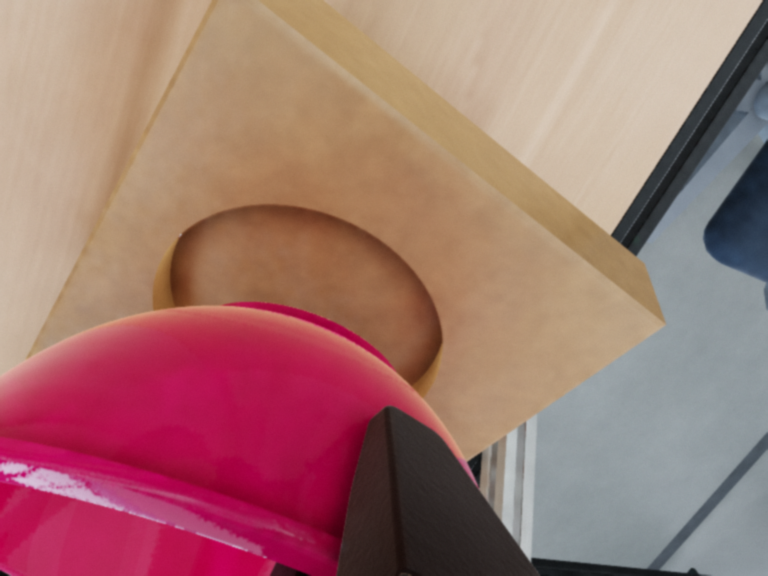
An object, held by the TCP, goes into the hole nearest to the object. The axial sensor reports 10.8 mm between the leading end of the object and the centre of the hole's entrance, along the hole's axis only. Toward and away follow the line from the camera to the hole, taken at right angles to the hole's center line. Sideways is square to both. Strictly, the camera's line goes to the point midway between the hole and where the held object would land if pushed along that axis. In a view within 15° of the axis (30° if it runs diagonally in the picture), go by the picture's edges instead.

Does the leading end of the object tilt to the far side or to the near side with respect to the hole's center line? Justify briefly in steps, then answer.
If it were straight, the object would be seen about 46° from end-on
It's seen about 62° from end-on
Its back end leans 62 - 46 = 16° to the far side, so its leading end points to the near side
Answer: Near side
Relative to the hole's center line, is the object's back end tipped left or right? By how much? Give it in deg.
0 degrees
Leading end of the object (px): (296, 371)
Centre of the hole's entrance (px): (295, 336)
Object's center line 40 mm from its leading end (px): (228, 546)
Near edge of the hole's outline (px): (340, 218)
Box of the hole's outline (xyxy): [153, 204, 442, 437]
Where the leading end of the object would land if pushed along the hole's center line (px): (308, 341)
